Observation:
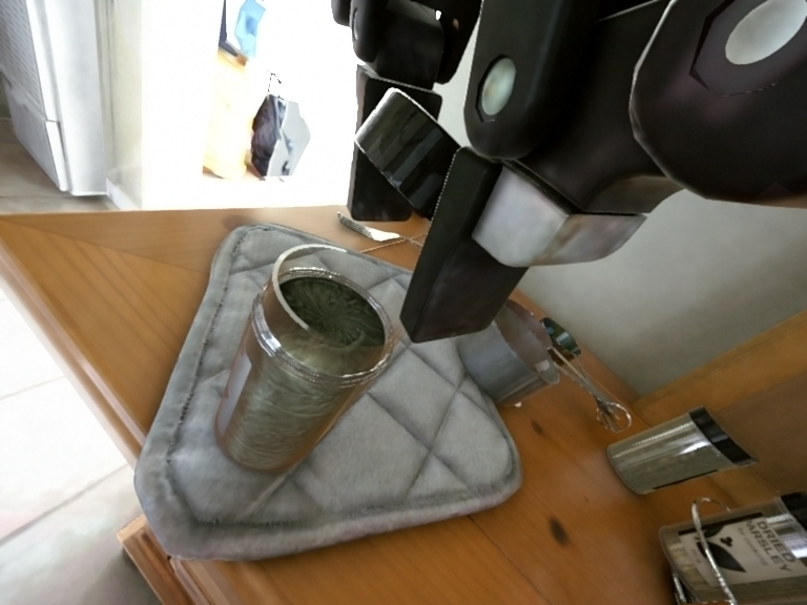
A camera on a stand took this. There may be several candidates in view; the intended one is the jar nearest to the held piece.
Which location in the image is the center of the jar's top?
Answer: (348, 291)
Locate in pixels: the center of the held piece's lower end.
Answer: (425, 207)
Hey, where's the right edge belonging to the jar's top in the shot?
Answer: (408, 327)
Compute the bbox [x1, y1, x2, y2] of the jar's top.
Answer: [272, 243, 408, 351]
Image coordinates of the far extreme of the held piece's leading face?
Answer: (423, 200)
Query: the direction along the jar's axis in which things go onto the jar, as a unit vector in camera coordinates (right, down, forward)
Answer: [-0.52, 0.66, 0.55]
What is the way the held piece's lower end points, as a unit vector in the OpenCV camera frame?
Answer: [-0.68, 0.66, 0.34]
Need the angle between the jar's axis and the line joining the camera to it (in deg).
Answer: 52
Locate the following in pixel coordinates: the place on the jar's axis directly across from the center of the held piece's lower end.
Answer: (401, 203)
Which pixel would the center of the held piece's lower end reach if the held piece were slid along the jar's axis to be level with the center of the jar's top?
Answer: (373, 286)
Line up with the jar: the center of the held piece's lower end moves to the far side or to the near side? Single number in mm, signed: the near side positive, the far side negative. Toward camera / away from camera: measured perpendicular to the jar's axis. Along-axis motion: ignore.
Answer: 8.8
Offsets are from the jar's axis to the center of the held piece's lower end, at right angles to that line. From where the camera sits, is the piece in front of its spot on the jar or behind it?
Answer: behind
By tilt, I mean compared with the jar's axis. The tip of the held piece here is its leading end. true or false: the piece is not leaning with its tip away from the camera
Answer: true
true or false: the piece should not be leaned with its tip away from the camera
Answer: false
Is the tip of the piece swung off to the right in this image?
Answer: No.
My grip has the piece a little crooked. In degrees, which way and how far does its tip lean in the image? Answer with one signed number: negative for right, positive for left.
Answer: 10°
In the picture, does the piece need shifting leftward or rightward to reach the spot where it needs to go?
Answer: It needs shifting leftward.
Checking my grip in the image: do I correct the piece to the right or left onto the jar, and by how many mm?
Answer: Left, 5.3 mm
